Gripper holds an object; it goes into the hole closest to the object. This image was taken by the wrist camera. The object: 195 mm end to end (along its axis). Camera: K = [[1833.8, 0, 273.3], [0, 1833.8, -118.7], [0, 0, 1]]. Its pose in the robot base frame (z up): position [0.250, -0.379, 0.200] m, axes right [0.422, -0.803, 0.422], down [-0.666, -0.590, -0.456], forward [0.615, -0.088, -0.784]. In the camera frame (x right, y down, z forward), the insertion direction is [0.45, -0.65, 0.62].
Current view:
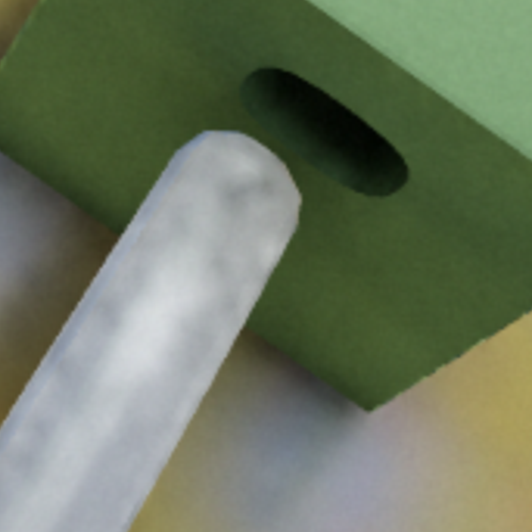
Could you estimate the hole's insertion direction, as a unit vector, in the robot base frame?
[1.00, -0.03, 0.00]
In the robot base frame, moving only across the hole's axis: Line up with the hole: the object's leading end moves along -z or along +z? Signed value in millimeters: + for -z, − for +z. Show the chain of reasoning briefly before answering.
Move right ≈ 4.4 mm, along [-0.03, -0.98, 0.19]
Move to the far side ≈ -3.4 mm, along [-0.01, -0.19, -0.98]
z: 4.4 × 0.19 + -3.4 × -0.98 = 4.2 mm
Answer: -4.2
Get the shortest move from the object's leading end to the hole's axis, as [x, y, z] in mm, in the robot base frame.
[-0.1, -3.7, 4.1]
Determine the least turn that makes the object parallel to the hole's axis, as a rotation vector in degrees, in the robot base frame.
[0, 1, 1]
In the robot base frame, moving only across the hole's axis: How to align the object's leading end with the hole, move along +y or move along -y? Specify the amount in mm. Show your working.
Move right ≈ 4.4 mm, along [-0.03, -0.98, 0.19]
Move to the far side ≈ -3.4 mm, along [-0.01, -0.19, -0.98]
y: 4.4 × -0.98 + -3.4 × -0.19 = -3.7 mm
Answer: 3.7 mm -y
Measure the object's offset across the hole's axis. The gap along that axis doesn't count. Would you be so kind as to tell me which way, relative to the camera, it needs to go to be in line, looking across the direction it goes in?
Toward the camera
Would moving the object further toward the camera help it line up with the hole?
Yes
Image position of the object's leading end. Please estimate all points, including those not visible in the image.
[262, 149]
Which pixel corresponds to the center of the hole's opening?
[323, 133]
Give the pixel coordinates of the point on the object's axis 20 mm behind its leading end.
[162, 304]
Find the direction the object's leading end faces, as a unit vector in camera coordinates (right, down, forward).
[0.47, -0.65, 0.61]
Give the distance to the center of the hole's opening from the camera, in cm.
18.6 cm
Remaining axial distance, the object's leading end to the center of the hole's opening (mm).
3.3 mm
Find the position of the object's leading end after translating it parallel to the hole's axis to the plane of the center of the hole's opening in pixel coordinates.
[276, 125]
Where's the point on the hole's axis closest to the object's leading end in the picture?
[308, 157]
